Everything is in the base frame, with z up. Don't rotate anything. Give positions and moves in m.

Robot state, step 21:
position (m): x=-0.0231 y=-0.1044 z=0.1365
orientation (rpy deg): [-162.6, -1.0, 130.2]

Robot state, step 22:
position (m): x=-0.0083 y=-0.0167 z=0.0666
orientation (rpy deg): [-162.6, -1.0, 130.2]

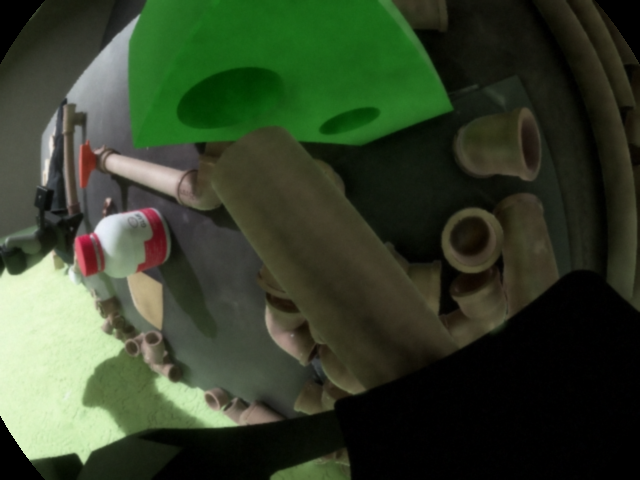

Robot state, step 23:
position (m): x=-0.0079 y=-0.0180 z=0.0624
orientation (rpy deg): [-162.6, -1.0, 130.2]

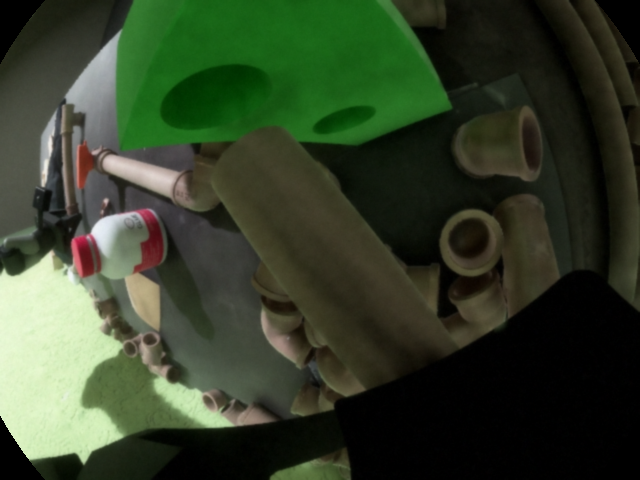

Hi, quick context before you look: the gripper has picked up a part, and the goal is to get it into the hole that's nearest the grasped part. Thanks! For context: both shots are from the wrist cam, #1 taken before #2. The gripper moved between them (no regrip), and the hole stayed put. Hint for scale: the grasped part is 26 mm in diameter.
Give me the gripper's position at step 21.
x=-0.0231 y=-0.1044 z=0.1365
